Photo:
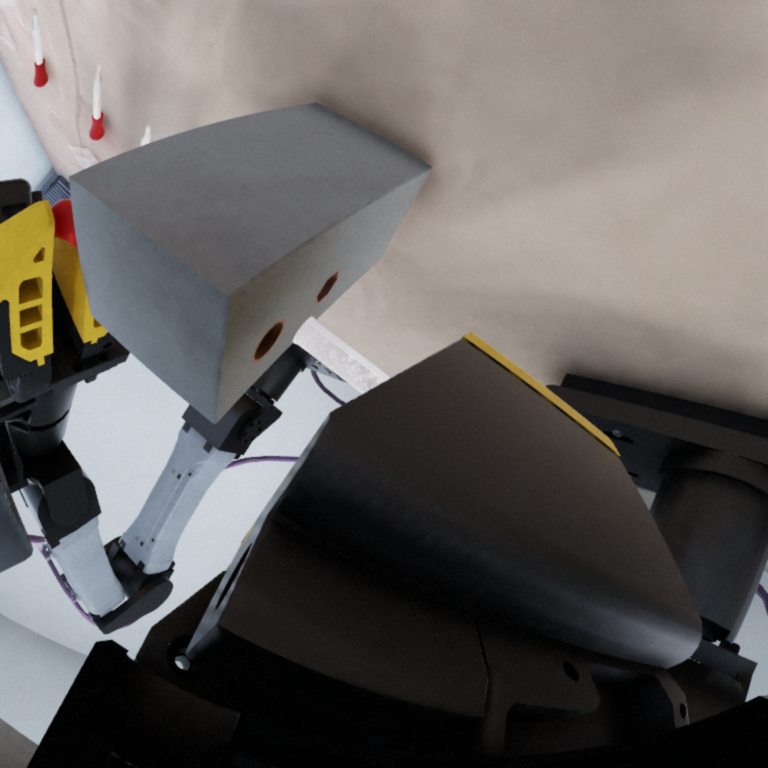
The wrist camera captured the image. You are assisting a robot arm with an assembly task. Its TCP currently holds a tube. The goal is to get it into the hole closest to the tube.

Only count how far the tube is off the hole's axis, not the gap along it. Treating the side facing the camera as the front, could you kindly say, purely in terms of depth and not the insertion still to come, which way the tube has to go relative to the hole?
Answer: Toward the back
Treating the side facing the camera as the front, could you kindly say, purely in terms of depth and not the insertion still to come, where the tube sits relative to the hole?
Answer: In front of it
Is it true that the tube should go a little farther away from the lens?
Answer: Yes
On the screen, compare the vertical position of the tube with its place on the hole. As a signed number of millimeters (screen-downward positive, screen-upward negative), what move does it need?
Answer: +6.8 mm
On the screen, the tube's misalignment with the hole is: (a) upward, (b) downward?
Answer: (a) upward
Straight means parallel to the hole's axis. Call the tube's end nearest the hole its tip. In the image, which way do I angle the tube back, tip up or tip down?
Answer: Tip down
